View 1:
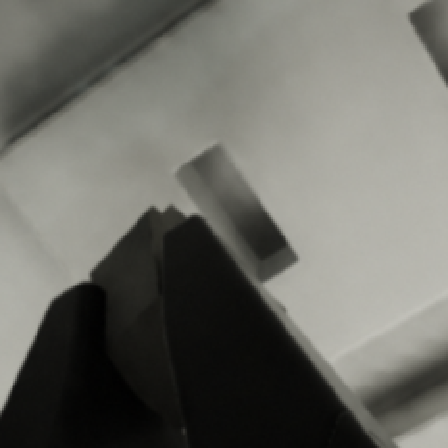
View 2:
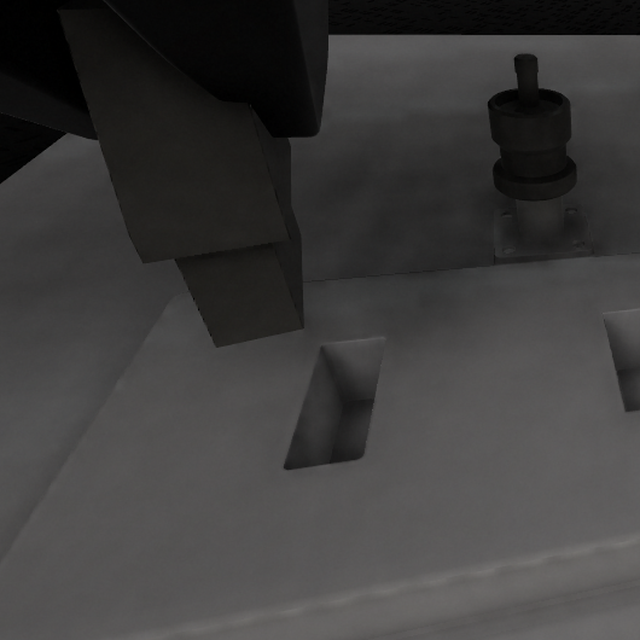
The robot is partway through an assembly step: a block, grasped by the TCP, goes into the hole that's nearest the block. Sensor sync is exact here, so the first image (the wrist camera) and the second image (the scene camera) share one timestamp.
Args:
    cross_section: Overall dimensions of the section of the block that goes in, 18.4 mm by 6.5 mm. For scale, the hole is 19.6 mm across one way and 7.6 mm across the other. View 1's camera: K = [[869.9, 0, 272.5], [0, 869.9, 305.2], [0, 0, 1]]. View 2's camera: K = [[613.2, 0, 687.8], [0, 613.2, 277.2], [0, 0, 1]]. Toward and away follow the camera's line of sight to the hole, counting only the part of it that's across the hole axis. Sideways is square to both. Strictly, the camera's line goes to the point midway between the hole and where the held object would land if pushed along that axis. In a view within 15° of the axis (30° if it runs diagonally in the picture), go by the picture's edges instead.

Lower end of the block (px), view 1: [212, 276]
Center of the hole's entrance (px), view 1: [237, 216]
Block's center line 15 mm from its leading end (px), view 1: [189, 321]
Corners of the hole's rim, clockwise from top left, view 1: [171, 171], [218, 140], [300, 260], [254, 288]
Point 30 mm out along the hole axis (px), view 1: [208, 297]
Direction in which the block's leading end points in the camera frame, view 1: [0.09, -0.33, 0.94]
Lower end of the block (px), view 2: [264, 283]
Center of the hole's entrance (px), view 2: [340, 395]
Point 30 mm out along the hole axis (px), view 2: [250, 157]
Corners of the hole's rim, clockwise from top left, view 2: [321, 343], [386, 336], [362, 457], [281, 469]
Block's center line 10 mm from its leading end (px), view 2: [227, 189]
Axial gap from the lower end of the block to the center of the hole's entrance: 17.4 mm
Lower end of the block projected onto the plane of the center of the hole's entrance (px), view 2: [315, 405]
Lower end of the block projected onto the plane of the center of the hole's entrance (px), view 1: [227, 233]
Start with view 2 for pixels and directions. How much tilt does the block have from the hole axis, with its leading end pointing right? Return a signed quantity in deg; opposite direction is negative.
-1
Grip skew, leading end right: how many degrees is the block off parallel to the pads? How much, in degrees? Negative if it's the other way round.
0
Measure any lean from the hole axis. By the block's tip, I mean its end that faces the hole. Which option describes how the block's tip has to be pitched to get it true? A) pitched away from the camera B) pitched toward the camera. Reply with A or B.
A
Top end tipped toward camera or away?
away
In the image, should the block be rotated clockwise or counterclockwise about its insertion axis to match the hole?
clockwise
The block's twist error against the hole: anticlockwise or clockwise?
The twist error is anticlockwise.
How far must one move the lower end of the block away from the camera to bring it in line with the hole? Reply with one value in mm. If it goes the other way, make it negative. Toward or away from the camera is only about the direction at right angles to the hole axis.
0.2
